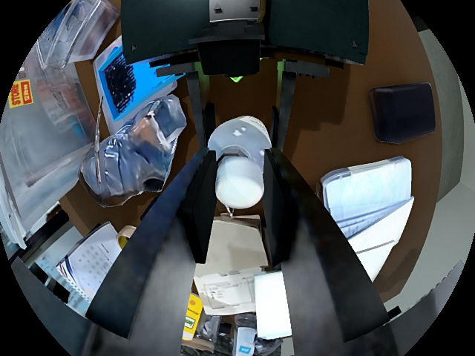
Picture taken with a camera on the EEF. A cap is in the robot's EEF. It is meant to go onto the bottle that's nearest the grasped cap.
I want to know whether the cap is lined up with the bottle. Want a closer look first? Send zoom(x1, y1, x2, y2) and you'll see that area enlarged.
zoom(190, 130, 290, 230)
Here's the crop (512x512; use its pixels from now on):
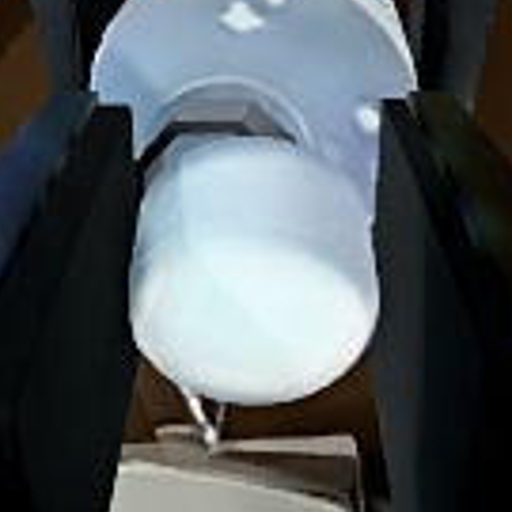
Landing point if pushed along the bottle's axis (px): [257, 217]
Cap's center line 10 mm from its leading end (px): [251, 307]
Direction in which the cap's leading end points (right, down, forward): [0.02, -0.65, 0.76]
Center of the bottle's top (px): [210, 200]

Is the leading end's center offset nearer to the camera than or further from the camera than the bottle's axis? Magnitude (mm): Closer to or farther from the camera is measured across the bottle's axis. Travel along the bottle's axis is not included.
0.0 mm
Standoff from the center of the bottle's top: 4.0 mm

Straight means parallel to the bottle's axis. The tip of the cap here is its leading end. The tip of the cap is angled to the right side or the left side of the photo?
It is angled to the left side.

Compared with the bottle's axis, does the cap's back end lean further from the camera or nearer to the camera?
Further
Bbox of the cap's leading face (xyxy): [138, 137, 368, 315]
